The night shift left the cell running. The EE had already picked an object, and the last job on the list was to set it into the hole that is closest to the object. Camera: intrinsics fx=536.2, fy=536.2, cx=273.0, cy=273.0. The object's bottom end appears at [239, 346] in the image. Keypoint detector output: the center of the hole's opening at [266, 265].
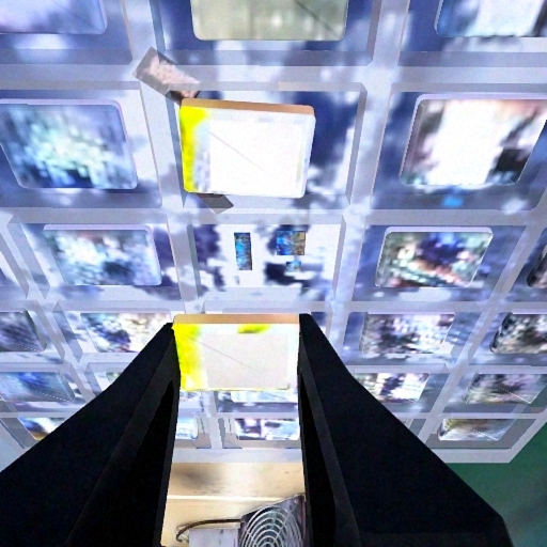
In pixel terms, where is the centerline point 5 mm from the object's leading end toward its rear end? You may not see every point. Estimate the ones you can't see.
[238, 360]
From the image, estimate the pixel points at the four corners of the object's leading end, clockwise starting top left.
[173, 311], [301, 311], [297, 377], [183, 377]
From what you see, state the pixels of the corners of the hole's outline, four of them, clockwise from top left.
[185, 223], [347, 224], [335, 301], [198, 300]
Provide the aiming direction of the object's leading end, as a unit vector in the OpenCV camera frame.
[-0.01, -0.65, 0.76]
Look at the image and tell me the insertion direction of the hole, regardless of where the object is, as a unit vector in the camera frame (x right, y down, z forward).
[0.00, -0.76, 0.64]
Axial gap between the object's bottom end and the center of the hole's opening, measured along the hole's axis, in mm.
32.7 mm
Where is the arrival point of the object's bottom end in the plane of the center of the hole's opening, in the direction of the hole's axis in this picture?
[243, 255]
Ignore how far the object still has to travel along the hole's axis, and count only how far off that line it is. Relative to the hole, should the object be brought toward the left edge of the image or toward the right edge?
It should be brought toward the right edge.
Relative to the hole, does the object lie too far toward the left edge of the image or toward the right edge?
It lies too far toward the left edge.
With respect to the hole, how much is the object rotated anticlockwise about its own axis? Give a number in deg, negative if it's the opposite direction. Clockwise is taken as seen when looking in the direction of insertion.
0
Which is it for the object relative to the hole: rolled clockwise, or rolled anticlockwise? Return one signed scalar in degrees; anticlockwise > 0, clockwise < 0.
0
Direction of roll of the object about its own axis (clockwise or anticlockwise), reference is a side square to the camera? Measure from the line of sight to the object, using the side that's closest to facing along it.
anticlockwise
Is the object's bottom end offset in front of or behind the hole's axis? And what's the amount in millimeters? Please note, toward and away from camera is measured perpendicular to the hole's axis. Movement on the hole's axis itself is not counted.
in front, 4.4 mm
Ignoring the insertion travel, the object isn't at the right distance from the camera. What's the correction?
Move it farther from the camera.
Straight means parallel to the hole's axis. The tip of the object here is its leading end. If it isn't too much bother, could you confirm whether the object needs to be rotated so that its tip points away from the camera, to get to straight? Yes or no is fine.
No
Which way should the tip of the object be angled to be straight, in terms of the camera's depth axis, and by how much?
Toward the camera, 9°
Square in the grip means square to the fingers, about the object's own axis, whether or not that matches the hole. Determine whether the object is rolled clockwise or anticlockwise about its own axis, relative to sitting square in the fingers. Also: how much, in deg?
0 degrees
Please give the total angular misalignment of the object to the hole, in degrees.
9 degrees
